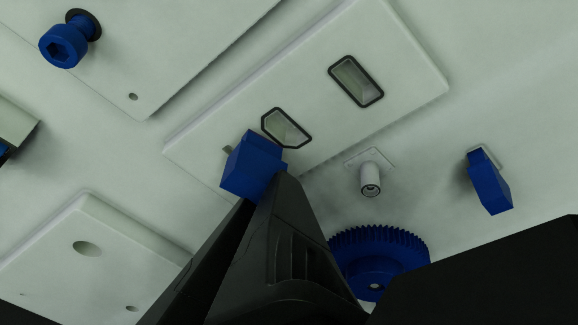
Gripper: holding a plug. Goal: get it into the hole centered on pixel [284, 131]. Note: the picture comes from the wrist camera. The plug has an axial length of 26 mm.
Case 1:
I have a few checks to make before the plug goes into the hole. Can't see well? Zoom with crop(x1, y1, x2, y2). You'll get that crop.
crop(190, 70, 340, 220)
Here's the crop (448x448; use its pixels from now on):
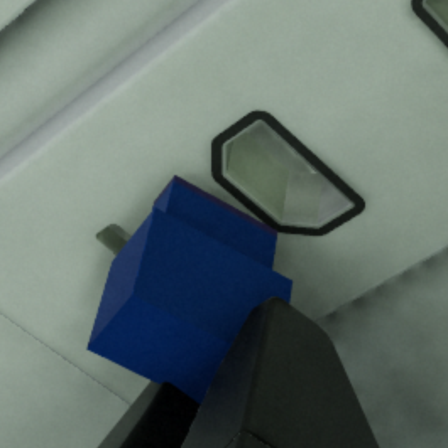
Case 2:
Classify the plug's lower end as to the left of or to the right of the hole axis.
Left
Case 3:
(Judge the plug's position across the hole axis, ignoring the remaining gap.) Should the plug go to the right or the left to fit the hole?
It should go to the right.
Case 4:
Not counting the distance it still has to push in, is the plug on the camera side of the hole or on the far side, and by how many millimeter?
On the far side, 4.5 mm.
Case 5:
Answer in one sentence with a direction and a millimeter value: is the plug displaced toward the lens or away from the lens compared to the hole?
It is displaced 4.5 mm away from the lens.
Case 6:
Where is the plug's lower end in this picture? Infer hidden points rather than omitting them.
[212, 220]
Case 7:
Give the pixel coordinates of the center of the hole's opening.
[282, 182]
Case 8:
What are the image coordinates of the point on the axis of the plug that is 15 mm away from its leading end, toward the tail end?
[196, 296]
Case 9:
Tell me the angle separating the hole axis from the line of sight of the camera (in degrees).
40.4
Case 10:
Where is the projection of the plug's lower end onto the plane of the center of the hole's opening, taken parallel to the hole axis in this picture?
[218, 195]
